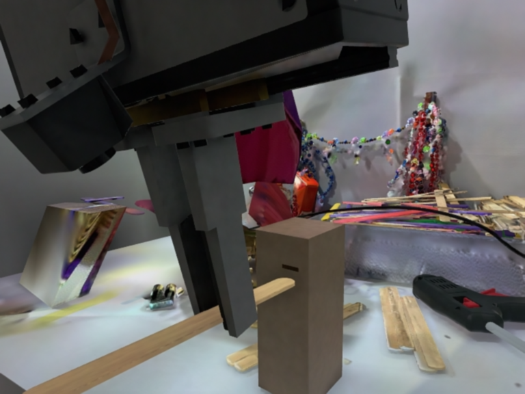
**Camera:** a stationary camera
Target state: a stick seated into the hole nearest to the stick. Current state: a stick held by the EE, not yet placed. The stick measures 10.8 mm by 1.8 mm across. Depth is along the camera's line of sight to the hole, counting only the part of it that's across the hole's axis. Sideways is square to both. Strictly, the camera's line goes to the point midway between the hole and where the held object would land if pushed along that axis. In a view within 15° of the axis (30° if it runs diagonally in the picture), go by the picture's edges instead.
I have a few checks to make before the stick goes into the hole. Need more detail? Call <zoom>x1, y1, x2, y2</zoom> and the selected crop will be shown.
<zoom>240, 190, 380, 330</zoom>
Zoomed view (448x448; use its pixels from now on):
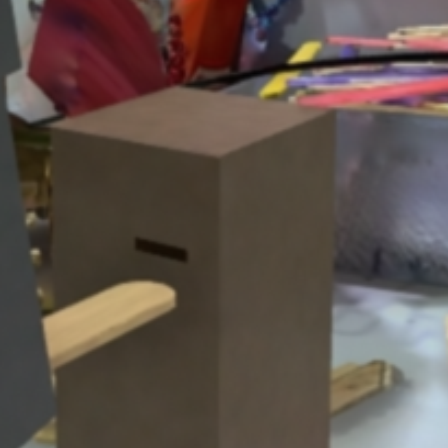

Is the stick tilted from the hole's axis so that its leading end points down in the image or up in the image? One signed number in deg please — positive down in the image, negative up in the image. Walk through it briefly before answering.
Leading end at [161, 288]
20 mm back along its center line: [85, 324]
If it were straight, that would be at [85, 328]
The difference has a component of 3.9 px up in the image
At about 6.89 px/mm, that's 3.9 / 6.89 = 0.6 mm
Its tail end leans asin(0.6 / 20) = 2° that way, so its leading end points down in the image
So: 2

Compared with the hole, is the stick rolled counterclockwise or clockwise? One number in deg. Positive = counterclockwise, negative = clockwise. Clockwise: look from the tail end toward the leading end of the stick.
2

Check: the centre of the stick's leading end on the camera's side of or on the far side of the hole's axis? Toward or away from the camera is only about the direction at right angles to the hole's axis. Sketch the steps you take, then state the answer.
Leading end at [161, 288], hole at [160, 249]
Gap along the axis ≈ 15.8 mm
Pushed straight in, it lands at [212, 260]
Its miss has a component of 41.7 px towards the camera
Scale that way ≈ 4.44 px/mm
Offset = 41.7 / 4.44 = 9.4 mm
So: camera's side
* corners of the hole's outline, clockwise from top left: [134, 236], [187, 249], [187, 263], [134, 249]
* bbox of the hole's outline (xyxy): [134, 236, 187, 263]
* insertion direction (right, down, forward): [0.63, -0.12, 0.77]
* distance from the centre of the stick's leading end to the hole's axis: 11.0 mm
